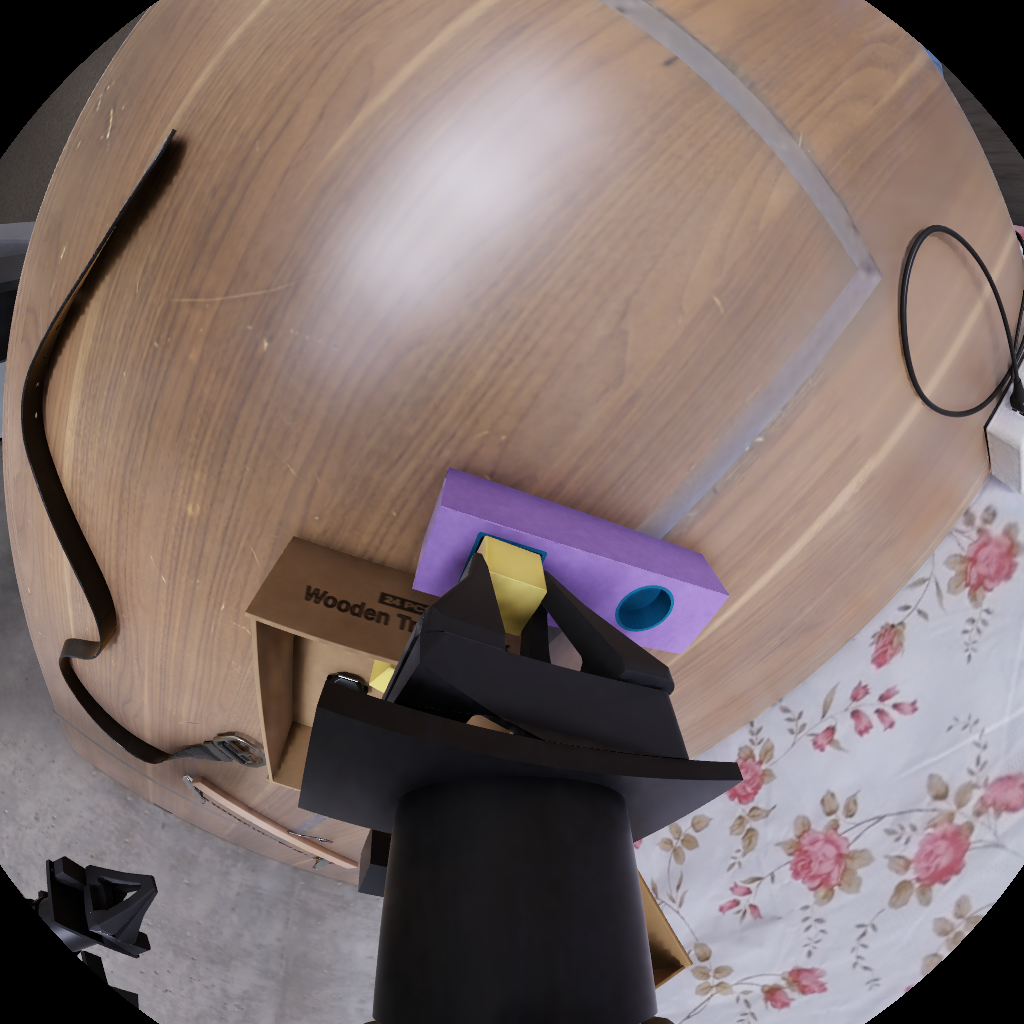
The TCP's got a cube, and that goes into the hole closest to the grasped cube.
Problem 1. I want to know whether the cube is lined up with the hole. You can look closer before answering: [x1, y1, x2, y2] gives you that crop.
[410, 460, 580, 630]
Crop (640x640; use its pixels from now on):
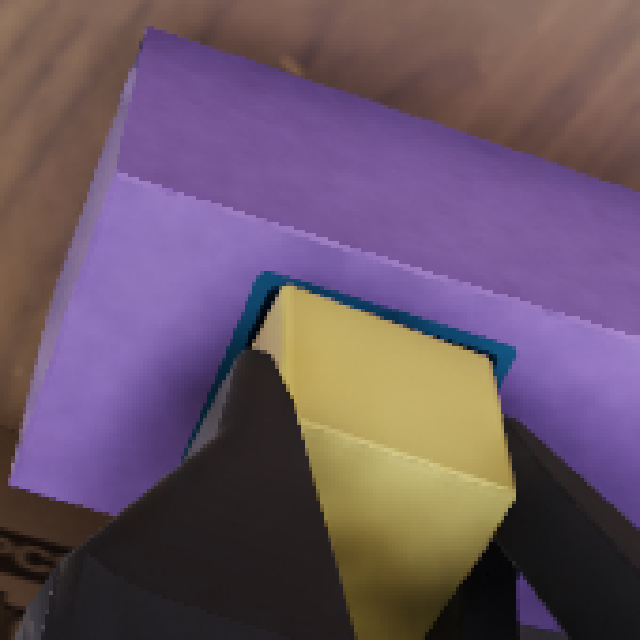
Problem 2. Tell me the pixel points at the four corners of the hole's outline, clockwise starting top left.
(270, 285), (500, 355), (408, 529), (192, 469)
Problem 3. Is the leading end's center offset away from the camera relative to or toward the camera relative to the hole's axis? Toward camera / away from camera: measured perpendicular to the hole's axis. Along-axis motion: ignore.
Toward
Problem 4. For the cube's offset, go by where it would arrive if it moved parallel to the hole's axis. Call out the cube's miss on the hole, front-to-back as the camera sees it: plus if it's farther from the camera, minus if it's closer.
-4 mm
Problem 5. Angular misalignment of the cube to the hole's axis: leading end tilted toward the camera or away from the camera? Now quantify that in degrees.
Away, 1 deg
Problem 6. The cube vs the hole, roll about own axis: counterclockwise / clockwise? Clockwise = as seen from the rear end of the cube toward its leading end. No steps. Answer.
Clockwise
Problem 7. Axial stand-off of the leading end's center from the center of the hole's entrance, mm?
4 mm
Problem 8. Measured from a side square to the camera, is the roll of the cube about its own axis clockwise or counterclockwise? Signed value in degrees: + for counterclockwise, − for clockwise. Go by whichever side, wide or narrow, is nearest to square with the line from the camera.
-27
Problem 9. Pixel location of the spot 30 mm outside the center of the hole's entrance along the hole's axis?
(350, 588)
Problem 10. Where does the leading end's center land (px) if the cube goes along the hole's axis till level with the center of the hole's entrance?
(341, 387)
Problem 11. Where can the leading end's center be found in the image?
(342, 405)
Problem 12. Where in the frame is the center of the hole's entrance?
(343, 414)
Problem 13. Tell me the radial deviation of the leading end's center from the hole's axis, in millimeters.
4 mm
